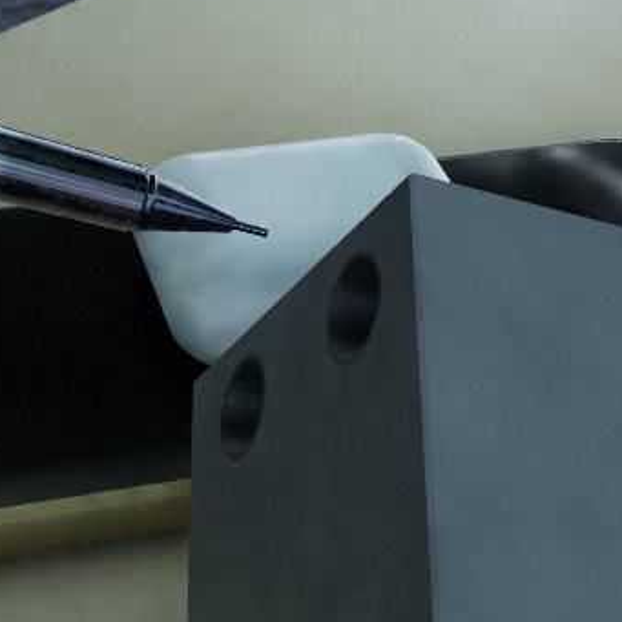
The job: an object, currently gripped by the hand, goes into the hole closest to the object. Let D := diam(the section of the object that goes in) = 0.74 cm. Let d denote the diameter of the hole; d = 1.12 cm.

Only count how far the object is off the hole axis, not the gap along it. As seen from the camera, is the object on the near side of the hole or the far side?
far

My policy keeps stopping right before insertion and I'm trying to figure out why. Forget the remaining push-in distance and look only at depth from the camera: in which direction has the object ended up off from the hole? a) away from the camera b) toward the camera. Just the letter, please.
a

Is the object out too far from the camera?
Yes

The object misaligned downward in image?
No

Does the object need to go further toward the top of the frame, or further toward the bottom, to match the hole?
Further toward the bottom

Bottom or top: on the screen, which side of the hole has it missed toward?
top
